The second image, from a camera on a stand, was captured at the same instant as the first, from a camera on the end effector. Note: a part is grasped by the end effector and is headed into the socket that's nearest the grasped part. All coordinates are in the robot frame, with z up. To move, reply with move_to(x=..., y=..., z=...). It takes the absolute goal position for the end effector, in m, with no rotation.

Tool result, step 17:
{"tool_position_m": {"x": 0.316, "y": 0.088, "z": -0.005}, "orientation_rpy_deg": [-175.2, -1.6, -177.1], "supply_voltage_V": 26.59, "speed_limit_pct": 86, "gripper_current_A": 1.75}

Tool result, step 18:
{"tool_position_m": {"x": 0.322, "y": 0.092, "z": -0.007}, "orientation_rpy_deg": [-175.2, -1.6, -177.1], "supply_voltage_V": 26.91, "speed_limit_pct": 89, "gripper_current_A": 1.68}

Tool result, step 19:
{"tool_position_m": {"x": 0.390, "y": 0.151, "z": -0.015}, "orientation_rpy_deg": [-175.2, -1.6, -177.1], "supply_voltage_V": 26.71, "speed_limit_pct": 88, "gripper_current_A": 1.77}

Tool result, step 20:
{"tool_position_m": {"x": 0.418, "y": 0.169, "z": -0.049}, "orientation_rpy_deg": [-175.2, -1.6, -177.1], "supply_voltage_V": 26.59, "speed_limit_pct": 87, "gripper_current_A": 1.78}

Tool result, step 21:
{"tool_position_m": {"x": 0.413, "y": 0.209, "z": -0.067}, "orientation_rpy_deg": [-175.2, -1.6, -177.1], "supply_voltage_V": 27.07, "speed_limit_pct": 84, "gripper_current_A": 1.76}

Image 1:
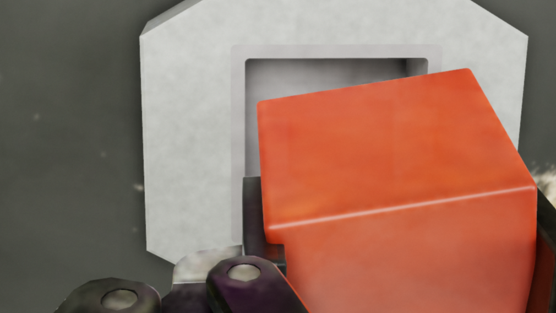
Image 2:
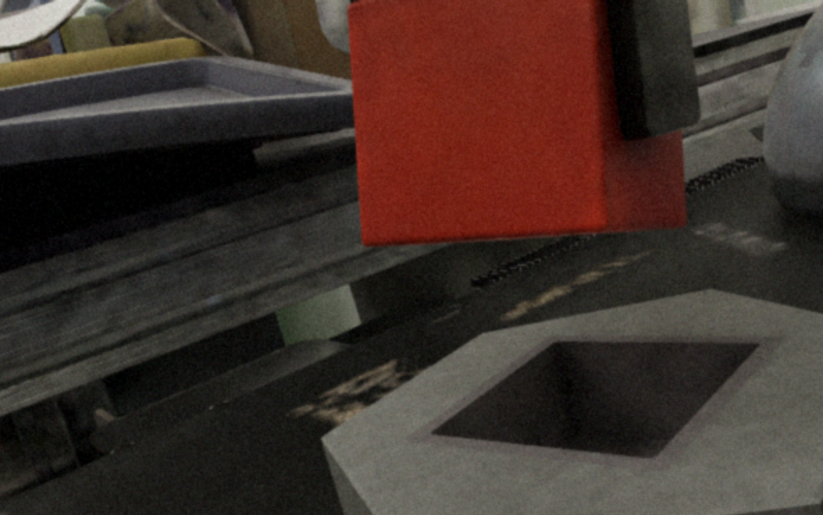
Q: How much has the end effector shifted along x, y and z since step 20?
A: {"x": -0.005, "y": 0.040, "z": -0.018}
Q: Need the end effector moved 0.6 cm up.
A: move_to(x=0.413, y=0.209, z=-0.061)
